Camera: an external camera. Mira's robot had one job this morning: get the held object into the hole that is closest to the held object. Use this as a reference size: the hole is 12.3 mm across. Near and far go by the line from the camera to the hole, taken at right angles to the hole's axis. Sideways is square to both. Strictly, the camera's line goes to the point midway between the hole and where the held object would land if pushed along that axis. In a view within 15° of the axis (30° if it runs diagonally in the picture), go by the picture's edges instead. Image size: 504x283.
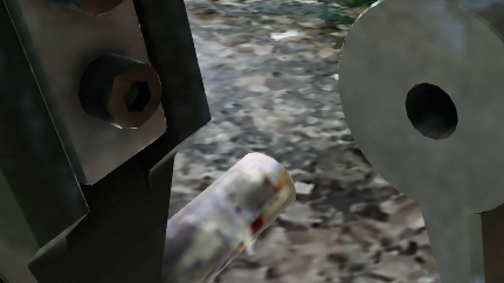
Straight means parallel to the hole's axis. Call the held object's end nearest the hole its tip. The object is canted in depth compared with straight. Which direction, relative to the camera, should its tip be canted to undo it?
Away from the camera
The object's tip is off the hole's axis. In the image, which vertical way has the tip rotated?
Up
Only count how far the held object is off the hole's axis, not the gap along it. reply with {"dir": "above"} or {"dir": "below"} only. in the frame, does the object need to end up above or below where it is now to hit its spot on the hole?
{"dir": "below"}
